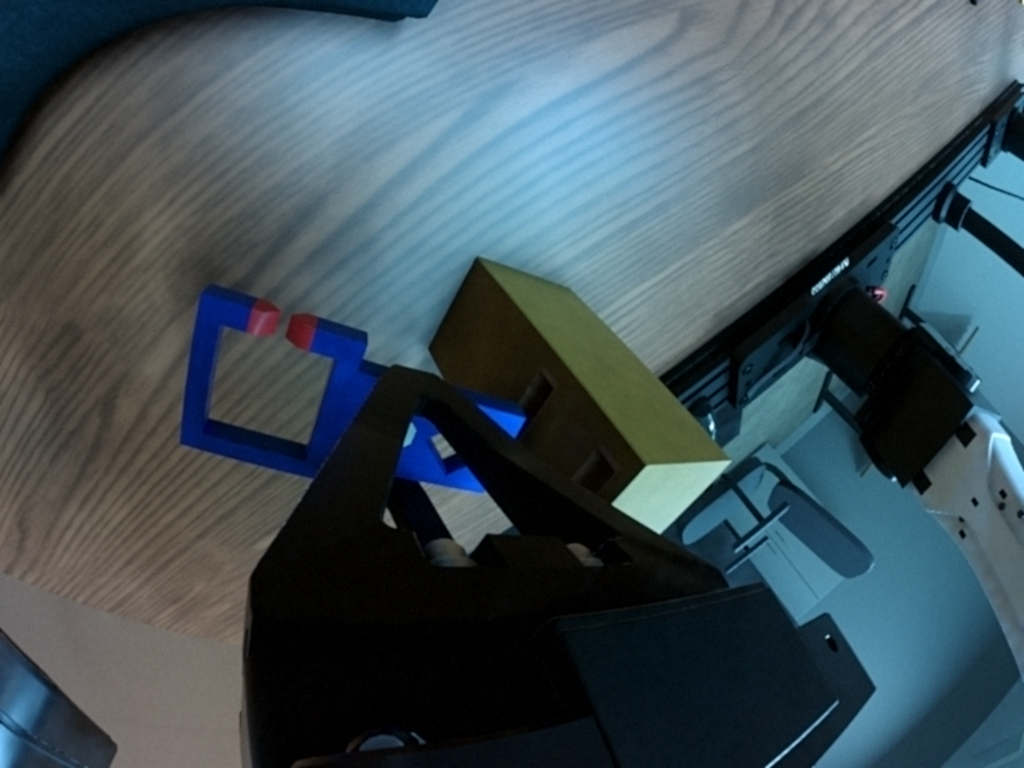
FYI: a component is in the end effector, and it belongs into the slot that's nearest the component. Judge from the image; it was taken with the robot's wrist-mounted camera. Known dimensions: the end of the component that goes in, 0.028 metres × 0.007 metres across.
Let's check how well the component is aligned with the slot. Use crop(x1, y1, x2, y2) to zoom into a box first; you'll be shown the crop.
crop(170, 240, 640, 710)
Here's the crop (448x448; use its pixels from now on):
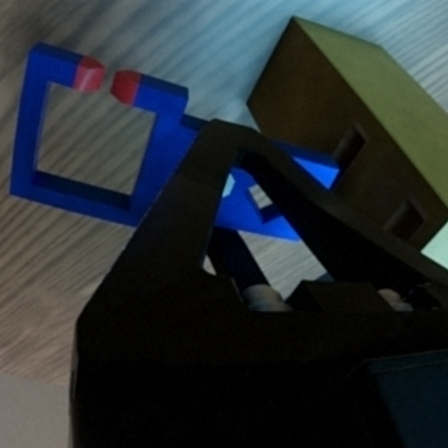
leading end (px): (315, 200)
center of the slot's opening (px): (335, 168)
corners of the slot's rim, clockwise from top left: (353, 124), (366, 141), (318, 210), (307, 191)
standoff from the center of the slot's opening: 7.1 mm
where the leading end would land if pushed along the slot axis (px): (333, 201)
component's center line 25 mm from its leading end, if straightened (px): (242, 198)

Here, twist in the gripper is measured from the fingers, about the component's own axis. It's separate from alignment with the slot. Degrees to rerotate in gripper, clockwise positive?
+7°

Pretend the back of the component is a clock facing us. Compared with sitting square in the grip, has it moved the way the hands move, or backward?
It has moved backward, 7°.

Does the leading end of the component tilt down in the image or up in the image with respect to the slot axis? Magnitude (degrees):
10 degrees down

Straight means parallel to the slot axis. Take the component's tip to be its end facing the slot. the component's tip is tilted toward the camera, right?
yes

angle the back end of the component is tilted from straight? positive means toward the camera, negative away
-12°

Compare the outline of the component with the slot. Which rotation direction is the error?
Counterclockwise

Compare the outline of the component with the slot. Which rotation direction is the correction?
Clockwise
